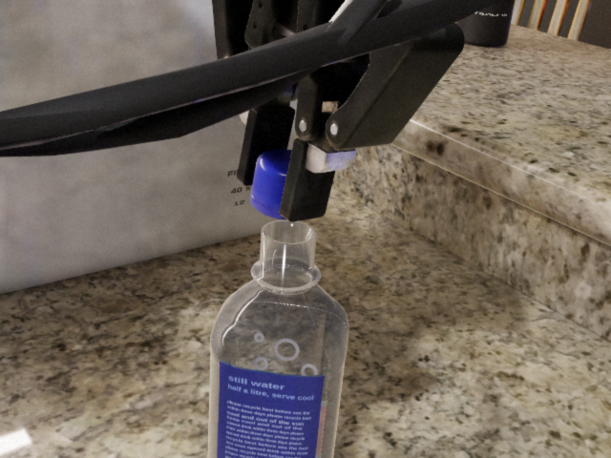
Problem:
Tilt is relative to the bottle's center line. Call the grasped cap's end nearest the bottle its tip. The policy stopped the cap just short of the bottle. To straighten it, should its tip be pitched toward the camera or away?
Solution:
Its tip should be pitched toward the camera.
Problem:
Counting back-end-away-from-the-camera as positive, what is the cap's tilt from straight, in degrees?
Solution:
-3 degrees
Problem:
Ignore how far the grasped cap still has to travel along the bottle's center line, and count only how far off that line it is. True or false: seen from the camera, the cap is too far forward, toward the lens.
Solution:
False
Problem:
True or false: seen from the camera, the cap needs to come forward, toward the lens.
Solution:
True
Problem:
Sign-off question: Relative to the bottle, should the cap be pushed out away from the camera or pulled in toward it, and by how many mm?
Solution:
In toward the camera, 9.7 mm
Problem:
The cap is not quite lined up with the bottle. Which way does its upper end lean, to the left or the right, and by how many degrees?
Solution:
To the right, 5°
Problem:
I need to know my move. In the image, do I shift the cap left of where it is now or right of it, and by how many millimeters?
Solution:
Right of it, 3.7 mm
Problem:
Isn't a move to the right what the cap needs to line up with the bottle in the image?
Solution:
Yes
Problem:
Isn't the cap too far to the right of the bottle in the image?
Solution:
No
